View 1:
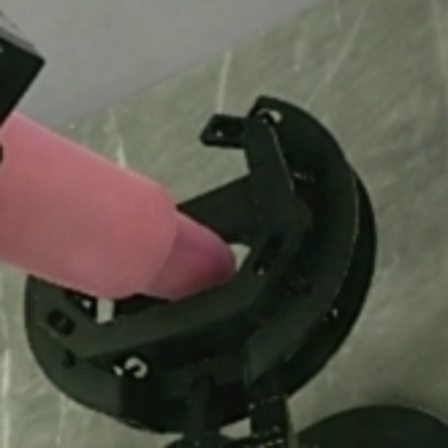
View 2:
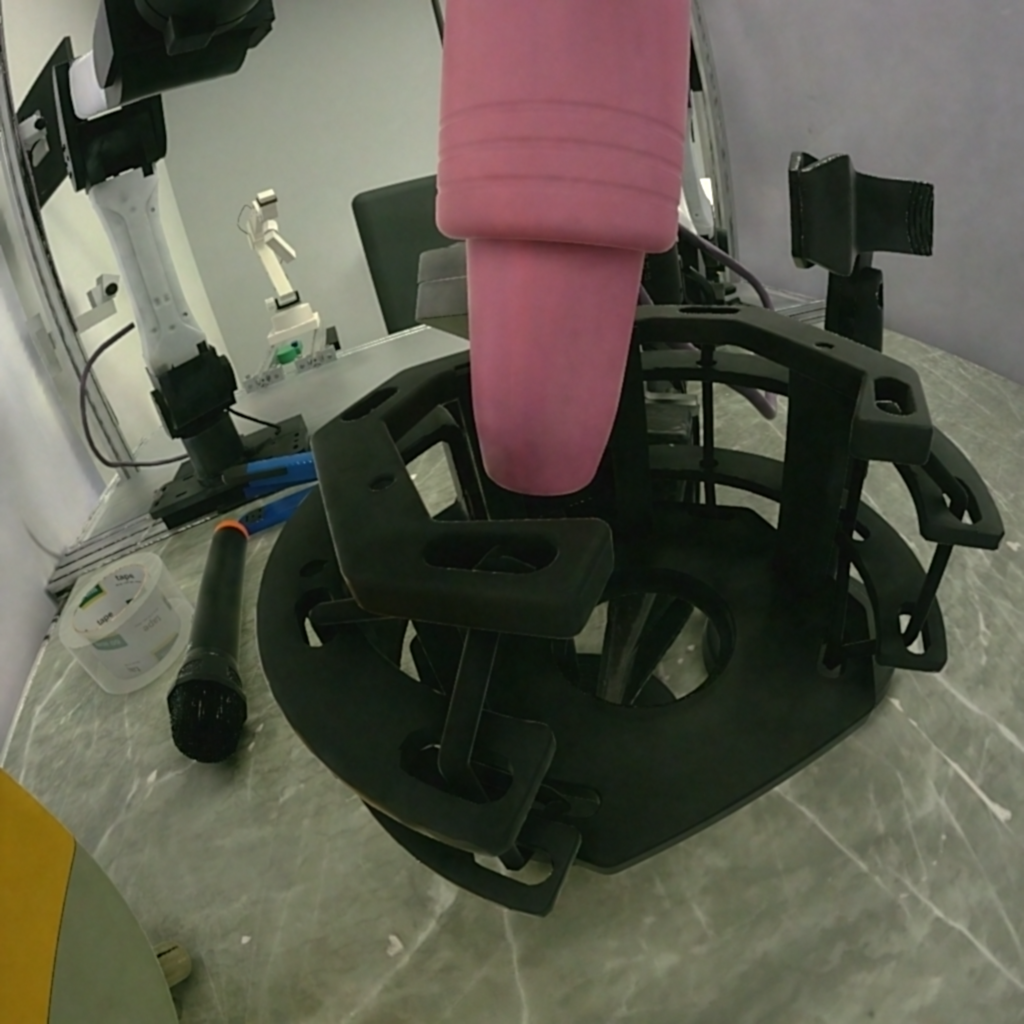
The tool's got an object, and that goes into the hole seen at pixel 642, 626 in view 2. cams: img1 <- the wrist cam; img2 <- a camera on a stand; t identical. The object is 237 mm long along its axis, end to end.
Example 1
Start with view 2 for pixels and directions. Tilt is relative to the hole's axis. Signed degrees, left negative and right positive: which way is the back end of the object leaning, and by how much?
+14°
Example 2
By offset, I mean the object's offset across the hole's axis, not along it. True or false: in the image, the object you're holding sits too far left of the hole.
True
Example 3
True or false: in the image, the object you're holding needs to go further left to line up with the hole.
False
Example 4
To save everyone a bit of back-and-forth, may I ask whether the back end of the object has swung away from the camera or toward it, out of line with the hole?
Away
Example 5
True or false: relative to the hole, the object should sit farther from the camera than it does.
False
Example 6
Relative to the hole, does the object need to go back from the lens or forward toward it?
Forward toward the lens, 8.3 mm.
